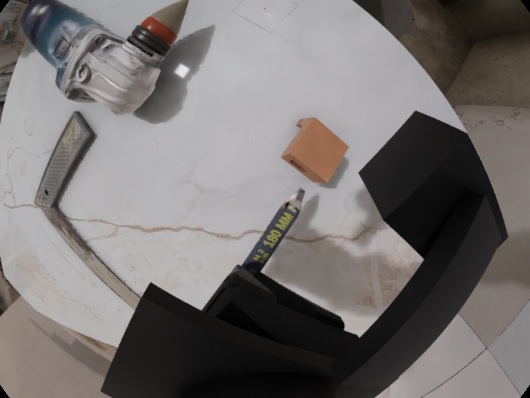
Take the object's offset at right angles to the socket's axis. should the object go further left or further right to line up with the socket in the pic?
further left
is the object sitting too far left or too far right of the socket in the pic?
too far right
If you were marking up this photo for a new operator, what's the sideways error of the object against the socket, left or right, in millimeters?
Right, 12.0 mm
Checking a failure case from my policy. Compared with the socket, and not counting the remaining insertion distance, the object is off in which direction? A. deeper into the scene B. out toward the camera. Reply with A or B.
B
